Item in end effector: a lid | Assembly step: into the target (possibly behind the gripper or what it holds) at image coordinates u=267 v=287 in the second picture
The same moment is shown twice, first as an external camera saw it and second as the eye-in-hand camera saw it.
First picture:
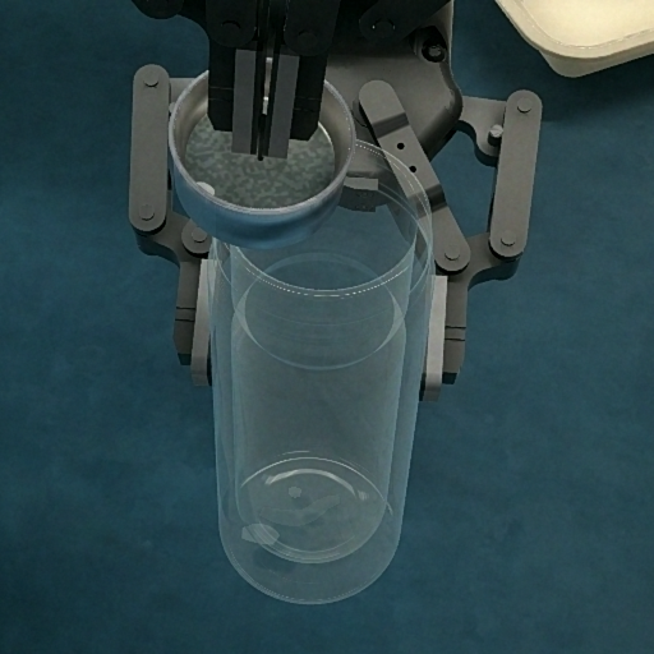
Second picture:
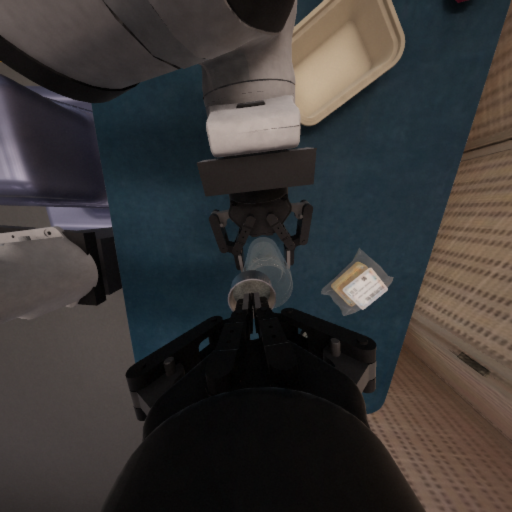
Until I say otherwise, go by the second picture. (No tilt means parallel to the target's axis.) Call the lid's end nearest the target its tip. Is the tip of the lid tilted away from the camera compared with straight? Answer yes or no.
no
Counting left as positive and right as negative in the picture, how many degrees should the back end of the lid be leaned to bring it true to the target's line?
4°
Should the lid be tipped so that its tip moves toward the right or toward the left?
Its tip should move toward the right.
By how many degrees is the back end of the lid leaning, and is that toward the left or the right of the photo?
4°, toward the right.
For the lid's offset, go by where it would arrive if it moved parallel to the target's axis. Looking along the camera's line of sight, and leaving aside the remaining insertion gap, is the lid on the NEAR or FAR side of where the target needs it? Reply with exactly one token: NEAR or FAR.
NEAR
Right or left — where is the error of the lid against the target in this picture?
Left
